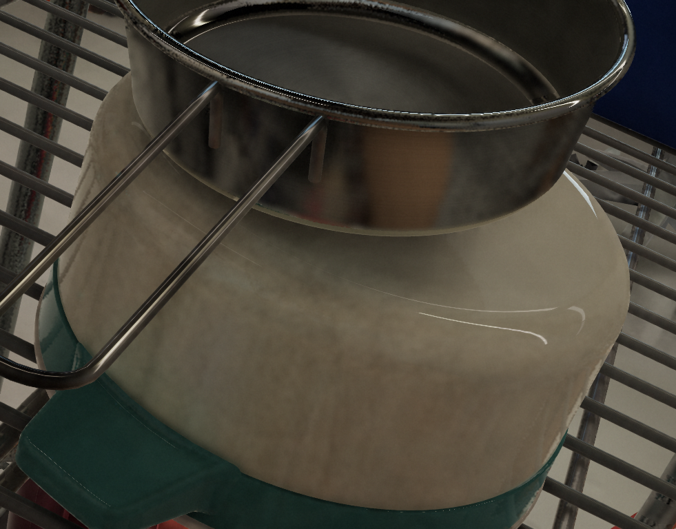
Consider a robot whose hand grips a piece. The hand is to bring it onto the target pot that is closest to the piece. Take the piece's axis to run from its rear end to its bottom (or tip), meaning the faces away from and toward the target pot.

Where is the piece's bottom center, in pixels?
(353, 111)
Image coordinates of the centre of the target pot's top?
(384, 162)
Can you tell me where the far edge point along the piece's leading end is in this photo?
(387, 20)
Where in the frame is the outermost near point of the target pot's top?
(339, 292)
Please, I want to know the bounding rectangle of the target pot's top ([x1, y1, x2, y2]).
[131, 37, 620, 326]
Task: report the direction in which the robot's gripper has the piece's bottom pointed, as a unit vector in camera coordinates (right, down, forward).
[-0.15, 0.78, 0.61]
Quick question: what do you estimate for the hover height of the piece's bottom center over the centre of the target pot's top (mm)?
13
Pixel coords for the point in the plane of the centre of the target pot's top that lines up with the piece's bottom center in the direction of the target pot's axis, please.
(333, 164)
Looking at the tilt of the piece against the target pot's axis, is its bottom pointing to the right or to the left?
right
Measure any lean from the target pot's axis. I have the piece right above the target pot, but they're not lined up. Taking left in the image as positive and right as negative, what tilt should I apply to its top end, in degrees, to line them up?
-9.2°
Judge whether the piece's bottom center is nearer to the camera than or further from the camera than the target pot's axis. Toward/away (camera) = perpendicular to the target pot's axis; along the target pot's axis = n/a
nearer
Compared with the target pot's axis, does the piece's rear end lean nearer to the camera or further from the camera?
nearer
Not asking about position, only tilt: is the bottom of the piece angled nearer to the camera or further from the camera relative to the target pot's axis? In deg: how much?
6.9° further
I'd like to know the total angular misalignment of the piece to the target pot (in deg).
11.5
